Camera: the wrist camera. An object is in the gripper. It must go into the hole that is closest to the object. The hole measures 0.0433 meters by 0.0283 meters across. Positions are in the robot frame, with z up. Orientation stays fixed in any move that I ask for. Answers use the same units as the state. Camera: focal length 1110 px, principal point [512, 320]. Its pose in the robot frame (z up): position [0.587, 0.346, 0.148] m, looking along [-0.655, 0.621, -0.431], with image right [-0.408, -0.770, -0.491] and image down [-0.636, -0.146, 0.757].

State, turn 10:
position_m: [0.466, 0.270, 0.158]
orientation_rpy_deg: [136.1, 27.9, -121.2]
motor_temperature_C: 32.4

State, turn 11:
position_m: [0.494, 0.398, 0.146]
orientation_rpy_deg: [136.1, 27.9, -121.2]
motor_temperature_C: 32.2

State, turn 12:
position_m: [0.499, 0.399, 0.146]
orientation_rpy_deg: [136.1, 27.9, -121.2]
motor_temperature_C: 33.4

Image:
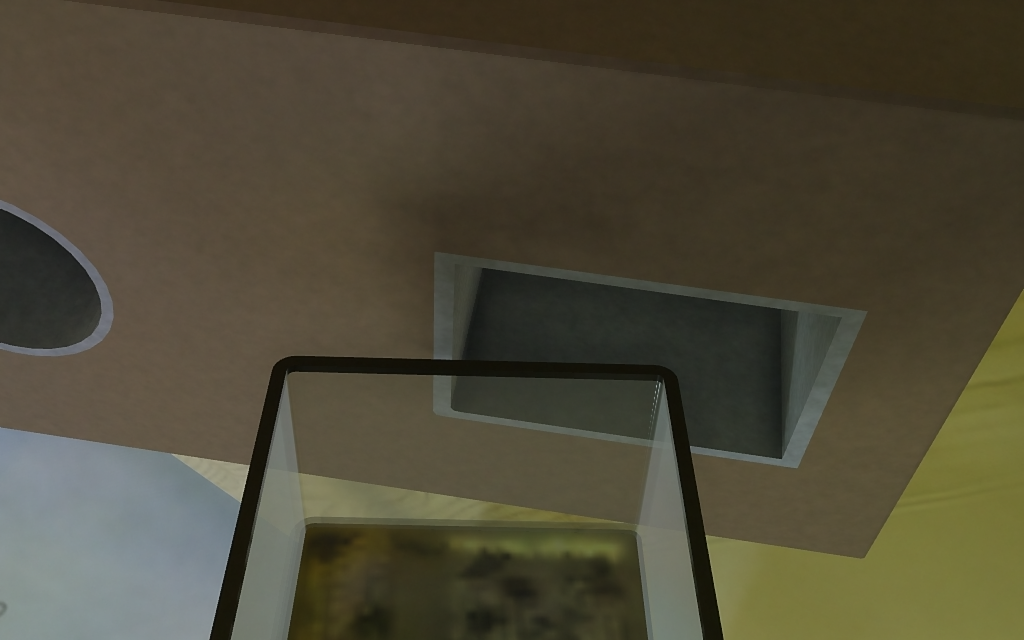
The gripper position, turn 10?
[0.466, 0.270, 0.158]
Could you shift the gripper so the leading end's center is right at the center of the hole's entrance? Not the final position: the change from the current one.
[-0.007, -0.009, -0.019]
